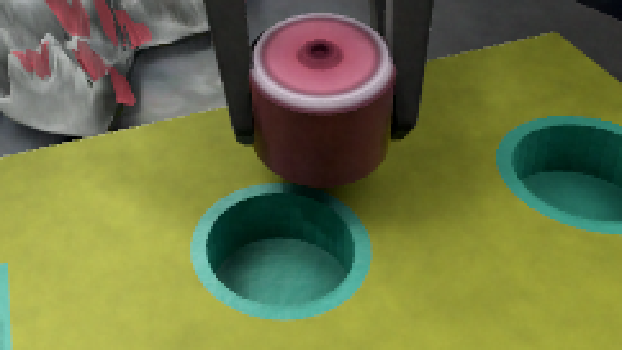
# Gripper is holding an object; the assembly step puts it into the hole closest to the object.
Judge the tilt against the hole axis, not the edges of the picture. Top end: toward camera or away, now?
toward
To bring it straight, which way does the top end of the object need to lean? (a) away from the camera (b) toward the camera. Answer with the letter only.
a
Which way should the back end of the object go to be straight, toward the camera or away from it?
Away from the camera, by 7.6°.
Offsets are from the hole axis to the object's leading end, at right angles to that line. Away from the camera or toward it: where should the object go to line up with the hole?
Toward it
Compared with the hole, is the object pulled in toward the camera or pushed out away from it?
Pushed out
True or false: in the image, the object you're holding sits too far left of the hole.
False
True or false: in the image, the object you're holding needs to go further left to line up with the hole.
True
